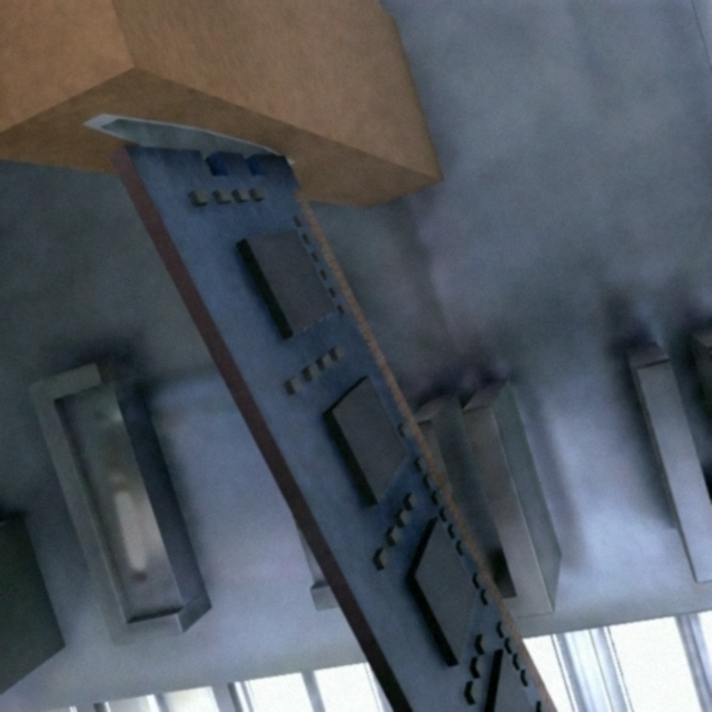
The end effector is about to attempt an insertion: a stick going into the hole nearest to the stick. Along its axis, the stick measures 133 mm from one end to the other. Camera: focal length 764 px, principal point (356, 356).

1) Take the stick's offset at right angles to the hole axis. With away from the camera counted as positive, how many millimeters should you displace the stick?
4 mm
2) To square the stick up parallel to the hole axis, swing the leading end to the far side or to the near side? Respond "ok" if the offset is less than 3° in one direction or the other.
ok
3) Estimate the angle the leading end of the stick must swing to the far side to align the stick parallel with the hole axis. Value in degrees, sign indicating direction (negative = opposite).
+1
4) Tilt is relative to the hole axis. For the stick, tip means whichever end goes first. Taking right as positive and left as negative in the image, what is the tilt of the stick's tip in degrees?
-9°
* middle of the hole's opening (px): (213, 147)
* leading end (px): (215, 155)
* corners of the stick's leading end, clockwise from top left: (107, 154), (122, 144), (285, 155), (274, 162)
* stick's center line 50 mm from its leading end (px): (470, 664)
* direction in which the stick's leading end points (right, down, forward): [-0.44, -0.89, -0.08]
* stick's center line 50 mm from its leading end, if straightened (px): (393, 705)
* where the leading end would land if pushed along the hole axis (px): (209, 136)
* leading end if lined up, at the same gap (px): (219, 165)
